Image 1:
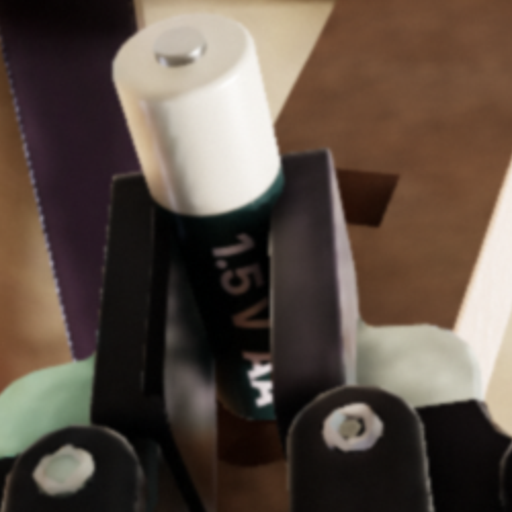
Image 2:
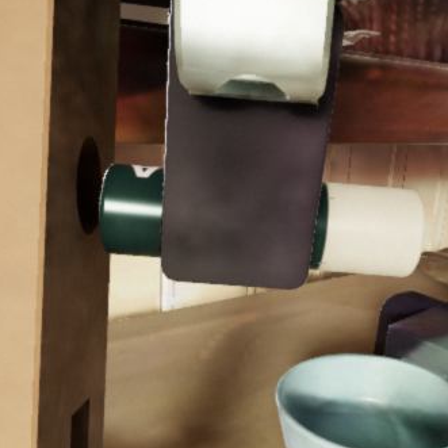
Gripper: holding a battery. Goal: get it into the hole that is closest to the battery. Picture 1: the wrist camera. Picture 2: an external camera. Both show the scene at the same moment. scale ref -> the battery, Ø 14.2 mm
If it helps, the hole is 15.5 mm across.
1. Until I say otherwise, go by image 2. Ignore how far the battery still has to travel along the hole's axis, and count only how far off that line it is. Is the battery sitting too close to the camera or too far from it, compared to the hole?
Too close
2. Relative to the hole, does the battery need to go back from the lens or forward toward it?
Back from the lens, 1.5 mm.
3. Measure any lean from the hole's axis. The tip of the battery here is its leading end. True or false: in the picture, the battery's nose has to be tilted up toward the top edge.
False
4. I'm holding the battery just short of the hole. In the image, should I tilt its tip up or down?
Down
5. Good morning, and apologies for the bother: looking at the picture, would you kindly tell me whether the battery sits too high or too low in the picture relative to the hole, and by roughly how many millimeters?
Too low, by 3.3 mm
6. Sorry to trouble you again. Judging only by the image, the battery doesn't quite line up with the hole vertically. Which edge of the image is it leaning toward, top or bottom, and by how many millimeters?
Bottom, 3.3 mm
